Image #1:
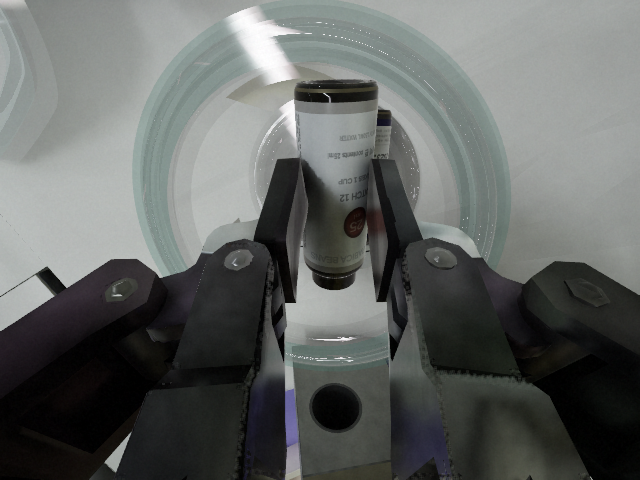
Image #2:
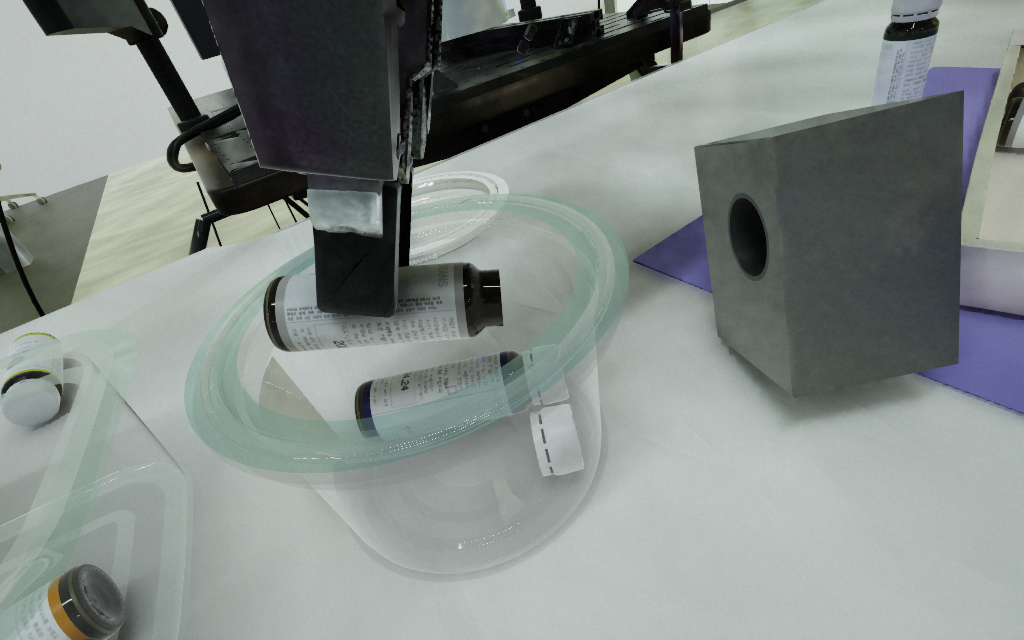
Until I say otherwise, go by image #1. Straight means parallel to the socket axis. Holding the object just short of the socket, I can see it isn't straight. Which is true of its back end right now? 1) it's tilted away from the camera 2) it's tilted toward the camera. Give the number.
2
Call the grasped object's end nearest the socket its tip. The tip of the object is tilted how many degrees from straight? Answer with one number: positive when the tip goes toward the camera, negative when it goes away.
-10°
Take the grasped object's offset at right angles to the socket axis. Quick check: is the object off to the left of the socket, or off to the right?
It's off to the left.
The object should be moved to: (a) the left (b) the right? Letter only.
b
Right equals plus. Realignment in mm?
2.2 mm
